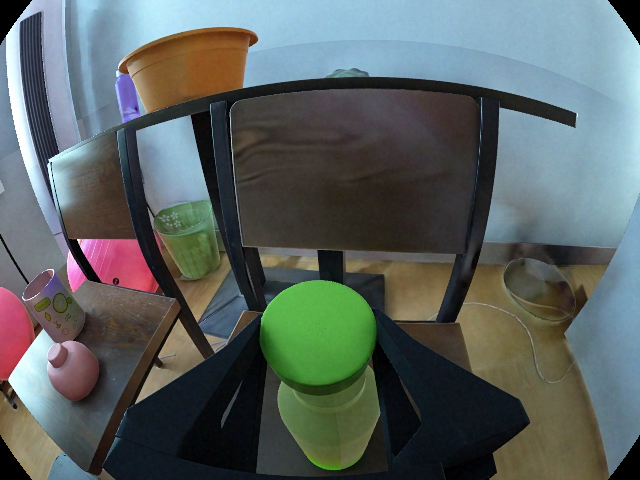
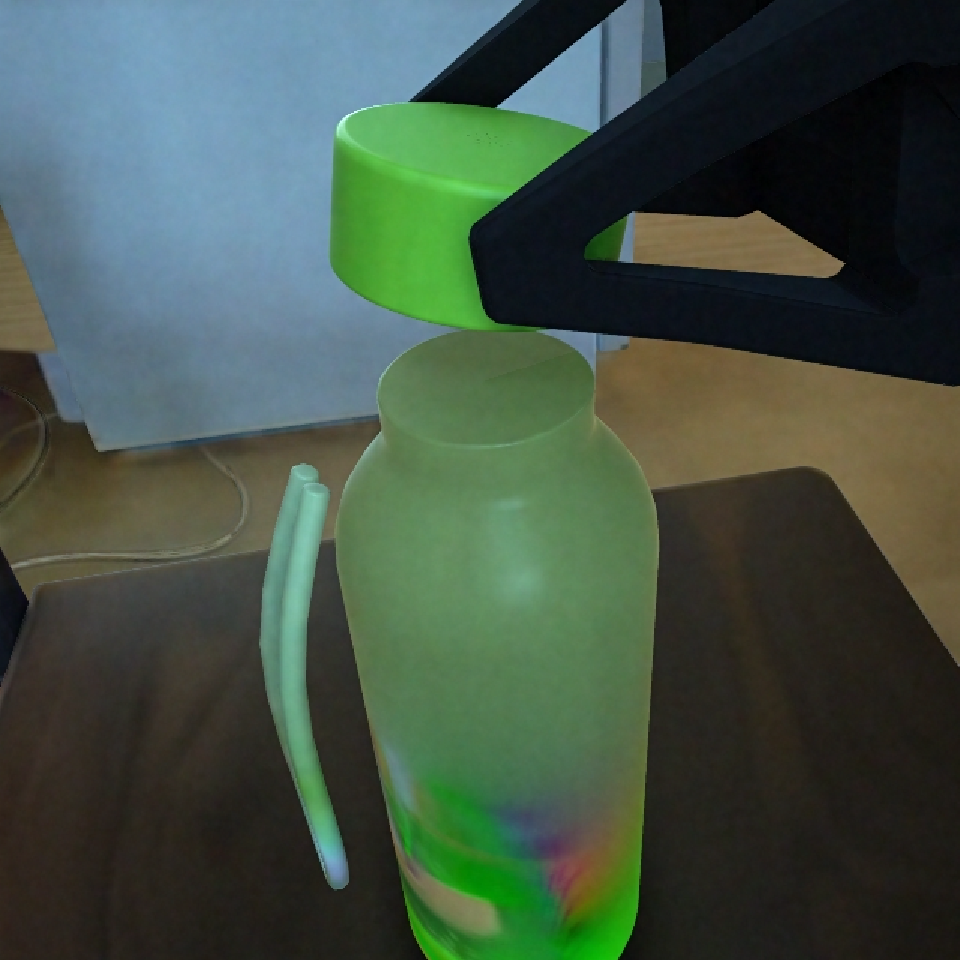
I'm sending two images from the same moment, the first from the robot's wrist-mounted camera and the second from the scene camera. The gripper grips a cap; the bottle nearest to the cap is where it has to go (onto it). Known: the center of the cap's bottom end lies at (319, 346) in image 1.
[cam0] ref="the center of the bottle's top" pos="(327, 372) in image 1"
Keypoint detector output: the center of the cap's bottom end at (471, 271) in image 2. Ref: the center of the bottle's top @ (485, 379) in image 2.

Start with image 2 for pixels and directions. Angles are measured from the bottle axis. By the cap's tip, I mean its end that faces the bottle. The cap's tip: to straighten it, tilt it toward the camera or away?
Away, by 4°.
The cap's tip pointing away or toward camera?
toward
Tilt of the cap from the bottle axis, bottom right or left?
left
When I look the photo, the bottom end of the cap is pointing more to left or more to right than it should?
left
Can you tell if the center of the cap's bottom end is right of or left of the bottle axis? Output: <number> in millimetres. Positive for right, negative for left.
-1.1
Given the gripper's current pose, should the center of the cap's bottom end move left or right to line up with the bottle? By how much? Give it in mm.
1.1 mm right
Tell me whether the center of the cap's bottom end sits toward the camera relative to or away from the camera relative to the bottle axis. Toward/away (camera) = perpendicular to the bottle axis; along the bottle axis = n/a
toward
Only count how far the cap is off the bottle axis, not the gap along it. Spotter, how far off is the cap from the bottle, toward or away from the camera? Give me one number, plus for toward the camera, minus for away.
+3.0 mm
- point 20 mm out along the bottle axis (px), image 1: (325, 354)
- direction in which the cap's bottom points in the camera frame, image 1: [0.04, 0.70, 0.71]
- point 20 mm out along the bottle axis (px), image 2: (478, 284)
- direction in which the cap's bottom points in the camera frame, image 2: [-0.13, 0.82, 0.56]
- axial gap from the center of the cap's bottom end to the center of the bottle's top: 24.1 mm
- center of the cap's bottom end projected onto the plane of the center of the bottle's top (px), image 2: (479, 388)
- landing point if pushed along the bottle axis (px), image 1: (322, 369)
